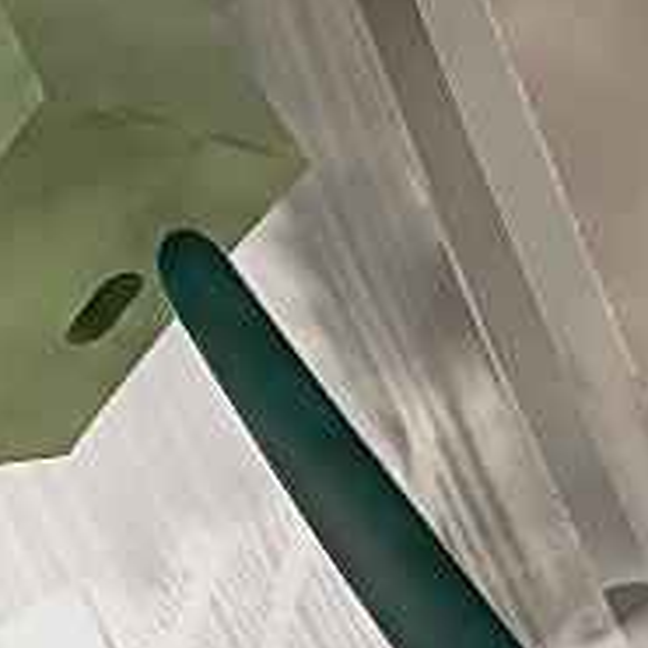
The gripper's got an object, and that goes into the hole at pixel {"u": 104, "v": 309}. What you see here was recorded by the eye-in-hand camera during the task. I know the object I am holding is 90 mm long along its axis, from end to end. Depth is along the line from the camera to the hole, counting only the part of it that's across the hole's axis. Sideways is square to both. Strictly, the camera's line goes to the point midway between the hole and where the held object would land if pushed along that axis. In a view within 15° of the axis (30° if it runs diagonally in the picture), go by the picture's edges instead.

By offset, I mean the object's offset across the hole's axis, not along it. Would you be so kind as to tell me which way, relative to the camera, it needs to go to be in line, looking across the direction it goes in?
Away from the camera

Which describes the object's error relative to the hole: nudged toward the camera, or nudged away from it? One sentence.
It's nudged toward the camera.

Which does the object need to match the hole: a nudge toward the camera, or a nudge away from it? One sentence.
It needs a nudge away from the camera.

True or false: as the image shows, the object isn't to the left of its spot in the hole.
True

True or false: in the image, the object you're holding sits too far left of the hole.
False

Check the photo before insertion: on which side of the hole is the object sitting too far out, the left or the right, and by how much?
The right, 7 mm

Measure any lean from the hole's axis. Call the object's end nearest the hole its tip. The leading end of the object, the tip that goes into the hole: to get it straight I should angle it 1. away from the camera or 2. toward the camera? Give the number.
1

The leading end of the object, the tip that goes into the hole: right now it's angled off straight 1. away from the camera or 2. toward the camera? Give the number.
2
